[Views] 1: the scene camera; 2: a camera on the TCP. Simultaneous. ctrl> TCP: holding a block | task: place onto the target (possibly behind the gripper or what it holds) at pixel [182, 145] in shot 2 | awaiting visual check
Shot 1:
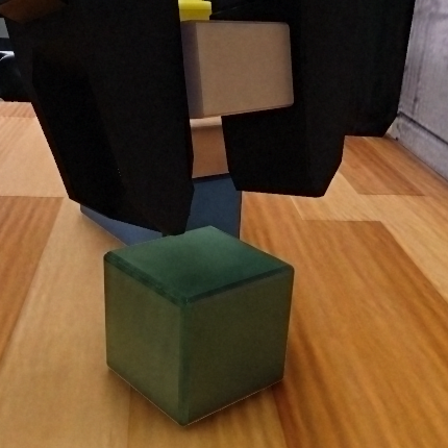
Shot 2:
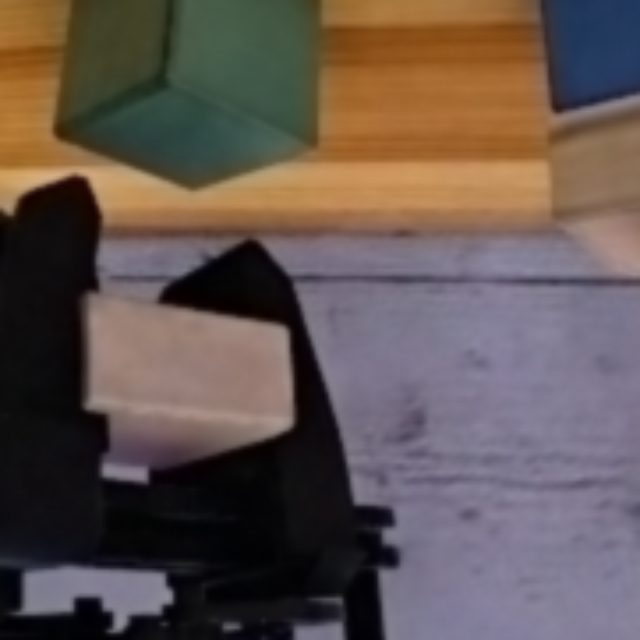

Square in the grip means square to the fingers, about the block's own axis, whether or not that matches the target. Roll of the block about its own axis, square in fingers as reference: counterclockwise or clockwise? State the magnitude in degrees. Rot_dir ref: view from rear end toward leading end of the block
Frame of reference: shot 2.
Counterclockwise, 9°

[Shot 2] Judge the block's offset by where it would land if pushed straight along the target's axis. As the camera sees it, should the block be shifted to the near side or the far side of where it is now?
the far side

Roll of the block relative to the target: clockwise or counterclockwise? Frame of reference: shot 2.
Counterclockwise

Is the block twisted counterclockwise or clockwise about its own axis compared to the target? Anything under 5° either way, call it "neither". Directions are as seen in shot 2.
Counterclockwise

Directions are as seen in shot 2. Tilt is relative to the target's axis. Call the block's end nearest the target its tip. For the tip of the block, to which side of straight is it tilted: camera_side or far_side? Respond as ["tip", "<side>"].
["tip", "far_side"]

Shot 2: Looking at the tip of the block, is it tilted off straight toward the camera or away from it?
Away

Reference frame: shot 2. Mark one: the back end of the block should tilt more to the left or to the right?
left
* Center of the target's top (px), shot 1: [199, 257]
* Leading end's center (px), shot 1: [196, 113]
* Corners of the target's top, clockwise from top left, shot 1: [100, 250], [210, 222], [298, 265], [184, 303]
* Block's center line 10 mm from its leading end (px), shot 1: [191, 57]
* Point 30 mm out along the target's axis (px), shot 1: [204, 114]
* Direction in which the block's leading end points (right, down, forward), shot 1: [0.07, 0.95, 0.31]
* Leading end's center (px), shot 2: [141, 342]
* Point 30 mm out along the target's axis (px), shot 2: [162, 341]
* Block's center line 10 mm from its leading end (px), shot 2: [142, 410]
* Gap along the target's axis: 31 mm
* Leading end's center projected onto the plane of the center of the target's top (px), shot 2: [163, 141]
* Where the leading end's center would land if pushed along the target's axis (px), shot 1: [192, 262]
